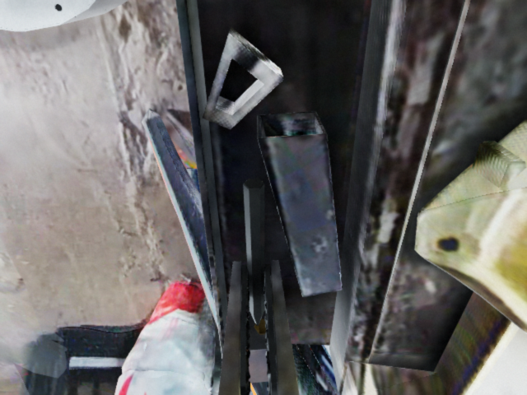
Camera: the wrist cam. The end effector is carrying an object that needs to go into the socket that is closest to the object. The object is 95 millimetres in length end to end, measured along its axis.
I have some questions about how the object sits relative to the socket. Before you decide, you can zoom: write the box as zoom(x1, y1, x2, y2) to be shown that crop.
zoom(200, 260, 300, 360)
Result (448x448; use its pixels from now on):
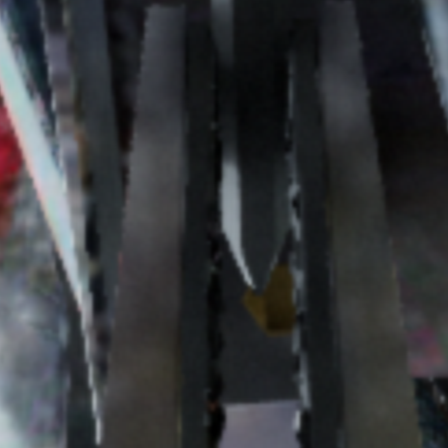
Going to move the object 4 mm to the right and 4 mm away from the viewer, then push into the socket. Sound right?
No. Swing the object's back end 5.3° away from the viewer, pivoting on its leading end. Then make that move, and push it straight in.
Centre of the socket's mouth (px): (287, 297)
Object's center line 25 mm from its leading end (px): (255, 170)
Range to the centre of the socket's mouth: 20.0 cm
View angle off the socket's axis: 35.4°
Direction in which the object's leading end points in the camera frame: [0.00, 0.78, 0.63]
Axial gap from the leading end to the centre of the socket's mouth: 6 mm
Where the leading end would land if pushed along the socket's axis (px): (258, 323)
